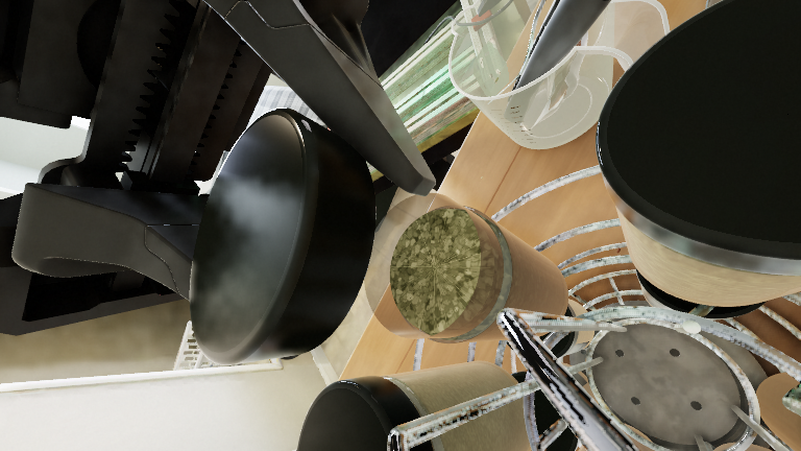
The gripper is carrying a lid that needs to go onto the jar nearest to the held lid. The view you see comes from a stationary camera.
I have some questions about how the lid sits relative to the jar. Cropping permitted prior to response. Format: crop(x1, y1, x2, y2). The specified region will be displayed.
crop(210, 71, 590, 451)
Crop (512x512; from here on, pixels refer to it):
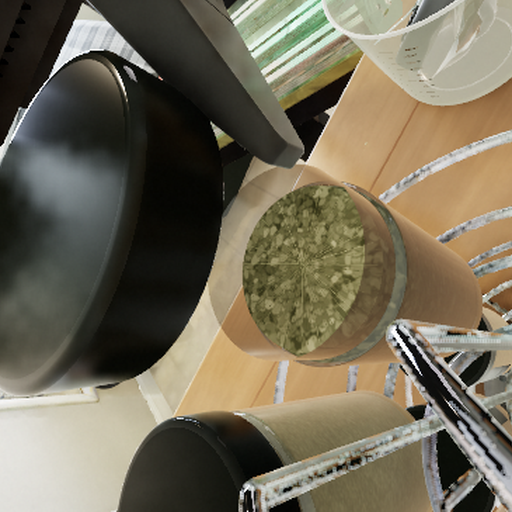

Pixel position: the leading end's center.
[120, 224]

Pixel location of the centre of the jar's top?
[302, 264]

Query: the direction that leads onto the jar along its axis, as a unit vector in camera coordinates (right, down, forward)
[0.65, 0.28, 0.70]

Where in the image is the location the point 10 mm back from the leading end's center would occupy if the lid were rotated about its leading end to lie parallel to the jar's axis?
[53, 206]

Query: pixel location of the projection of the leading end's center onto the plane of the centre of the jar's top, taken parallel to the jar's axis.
[282, 268]

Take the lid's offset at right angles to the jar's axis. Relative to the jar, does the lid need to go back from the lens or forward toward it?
Forward toward the lens, 5.2 mm.

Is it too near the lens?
No

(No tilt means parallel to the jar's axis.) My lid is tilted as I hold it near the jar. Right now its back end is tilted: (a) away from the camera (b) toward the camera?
b

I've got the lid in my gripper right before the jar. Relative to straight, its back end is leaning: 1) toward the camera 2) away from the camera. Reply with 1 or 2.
1

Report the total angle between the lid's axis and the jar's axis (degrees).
5
